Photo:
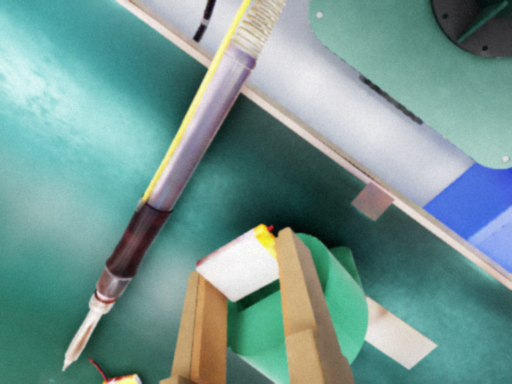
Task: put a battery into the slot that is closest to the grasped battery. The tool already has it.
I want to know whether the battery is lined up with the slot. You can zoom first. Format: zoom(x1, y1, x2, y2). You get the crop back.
zoom(200, 210, 350, 360)
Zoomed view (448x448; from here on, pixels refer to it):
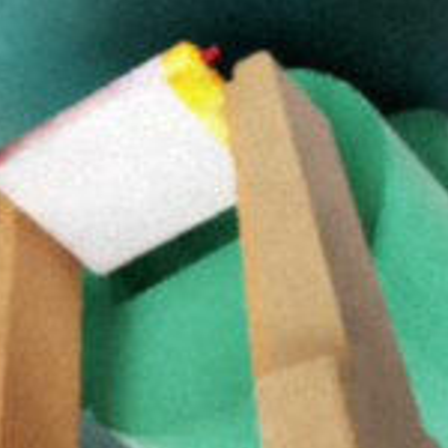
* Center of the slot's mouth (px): (207, 229)
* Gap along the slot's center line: 0.002 m
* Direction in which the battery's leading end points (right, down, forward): [0.55, 0.71, 0.44]
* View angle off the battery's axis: 51 degrees
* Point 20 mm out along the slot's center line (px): (101, 129)
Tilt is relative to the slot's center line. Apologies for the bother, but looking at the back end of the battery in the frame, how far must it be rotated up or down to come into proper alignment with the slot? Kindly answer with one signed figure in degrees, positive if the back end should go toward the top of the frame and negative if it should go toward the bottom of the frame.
-3°
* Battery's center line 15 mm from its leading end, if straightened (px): (114, 144)
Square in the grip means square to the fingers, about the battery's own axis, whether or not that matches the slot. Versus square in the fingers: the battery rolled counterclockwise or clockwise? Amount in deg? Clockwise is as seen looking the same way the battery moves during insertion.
8 degrees counterclockwise
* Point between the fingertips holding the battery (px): (143, 159)
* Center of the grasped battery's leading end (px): (193, 219)
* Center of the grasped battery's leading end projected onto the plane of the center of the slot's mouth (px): (206, 230)
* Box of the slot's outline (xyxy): [109, 150, 317, 306]
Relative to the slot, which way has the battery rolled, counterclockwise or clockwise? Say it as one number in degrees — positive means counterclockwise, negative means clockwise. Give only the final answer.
1
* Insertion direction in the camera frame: [0.60, 0.67, 0.43]
